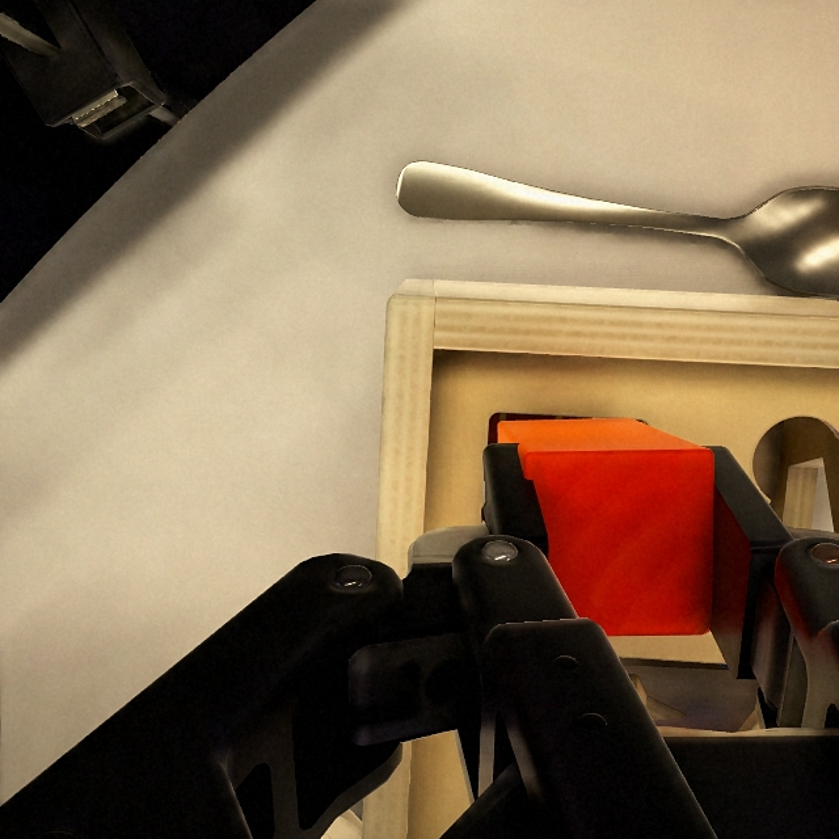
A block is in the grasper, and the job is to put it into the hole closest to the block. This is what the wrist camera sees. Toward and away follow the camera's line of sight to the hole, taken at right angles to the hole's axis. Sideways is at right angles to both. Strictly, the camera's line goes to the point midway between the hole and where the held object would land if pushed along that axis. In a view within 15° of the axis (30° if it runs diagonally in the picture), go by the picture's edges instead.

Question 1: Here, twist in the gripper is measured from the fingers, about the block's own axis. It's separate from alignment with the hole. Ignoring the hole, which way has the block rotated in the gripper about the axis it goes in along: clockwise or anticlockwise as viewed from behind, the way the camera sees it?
anticlockwise
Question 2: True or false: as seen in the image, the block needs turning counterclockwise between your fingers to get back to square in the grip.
False
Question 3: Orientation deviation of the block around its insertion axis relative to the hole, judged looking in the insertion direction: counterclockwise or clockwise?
counterclockwise
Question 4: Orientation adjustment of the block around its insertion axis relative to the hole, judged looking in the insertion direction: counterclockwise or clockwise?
clockwise
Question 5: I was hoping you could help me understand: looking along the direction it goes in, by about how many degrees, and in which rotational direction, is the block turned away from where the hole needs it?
5° counterclockwise
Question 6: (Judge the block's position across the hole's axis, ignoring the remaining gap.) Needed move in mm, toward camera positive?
-3 mm
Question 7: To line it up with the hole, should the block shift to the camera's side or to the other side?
the other side
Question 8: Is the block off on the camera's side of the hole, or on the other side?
the camera's side
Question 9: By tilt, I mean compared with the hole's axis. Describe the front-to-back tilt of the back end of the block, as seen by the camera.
Leaning toward the camera
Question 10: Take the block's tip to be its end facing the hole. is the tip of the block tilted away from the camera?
yes
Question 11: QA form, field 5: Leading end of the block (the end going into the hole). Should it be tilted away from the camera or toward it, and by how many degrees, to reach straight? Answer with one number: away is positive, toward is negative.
-4°
